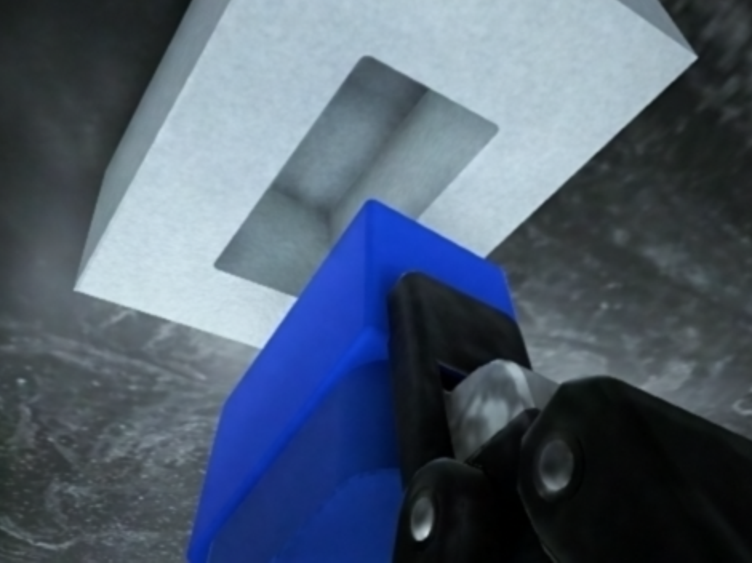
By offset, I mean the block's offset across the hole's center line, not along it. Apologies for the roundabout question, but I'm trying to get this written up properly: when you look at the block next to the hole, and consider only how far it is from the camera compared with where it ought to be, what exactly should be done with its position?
Move it closer to the camera
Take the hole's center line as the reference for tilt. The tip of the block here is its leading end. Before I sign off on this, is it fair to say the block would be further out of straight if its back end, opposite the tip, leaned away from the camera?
No
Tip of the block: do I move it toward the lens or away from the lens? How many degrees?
Toward the lens, 14°
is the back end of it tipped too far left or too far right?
left
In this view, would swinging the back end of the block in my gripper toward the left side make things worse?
Yes
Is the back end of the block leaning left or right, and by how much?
Left, 4°
